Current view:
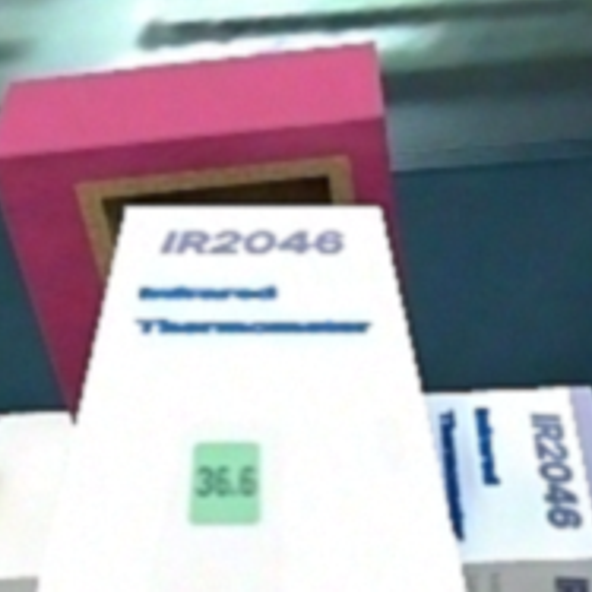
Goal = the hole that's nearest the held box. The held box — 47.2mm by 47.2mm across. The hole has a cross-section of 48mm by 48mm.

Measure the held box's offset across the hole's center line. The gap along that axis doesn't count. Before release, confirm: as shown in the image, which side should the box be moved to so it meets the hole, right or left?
Left

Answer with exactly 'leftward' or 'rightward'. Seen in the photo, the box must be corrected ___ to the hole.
leftward

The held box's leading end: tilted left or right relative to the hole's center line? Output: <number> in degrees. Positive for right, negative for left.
-1

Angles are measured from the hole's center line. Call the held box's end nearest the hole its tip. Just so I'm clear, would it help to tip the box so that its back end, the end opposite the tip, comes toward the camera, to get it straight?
No

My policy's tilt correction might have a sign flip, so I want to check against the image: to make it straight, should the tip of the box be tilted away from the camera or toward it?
The tip should be tilted toward the camera.

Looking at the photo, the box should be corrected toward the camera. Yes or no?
No

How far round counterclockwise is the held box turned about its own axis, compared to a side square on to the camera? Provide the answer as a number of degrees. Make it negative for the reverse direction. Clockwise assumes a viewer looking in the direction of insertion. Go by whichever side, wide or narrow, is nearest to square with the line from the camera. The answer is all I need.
0

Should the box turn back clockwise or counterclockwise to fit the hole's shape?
counterclockwise

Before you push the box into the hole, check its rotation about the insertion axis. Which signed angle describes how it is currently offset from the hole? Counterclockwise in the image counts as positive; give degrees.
-8°

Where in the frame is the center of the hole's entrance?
[231, 271]

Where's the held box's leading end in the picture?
[252, 315]

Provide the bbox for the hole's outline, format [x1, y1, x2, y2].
[100, 174, 352, 358]

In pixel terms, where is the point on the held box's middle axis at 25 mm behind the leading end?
[252, 398]

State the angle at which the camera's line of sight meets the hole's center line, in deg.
45

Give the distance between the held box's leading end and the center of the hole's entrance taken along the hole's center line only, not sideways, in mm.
25.4

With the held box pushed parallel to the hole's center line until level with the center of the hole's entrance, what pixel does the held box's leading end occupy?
[255, 223]

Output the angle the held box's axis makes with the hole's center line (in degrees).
14
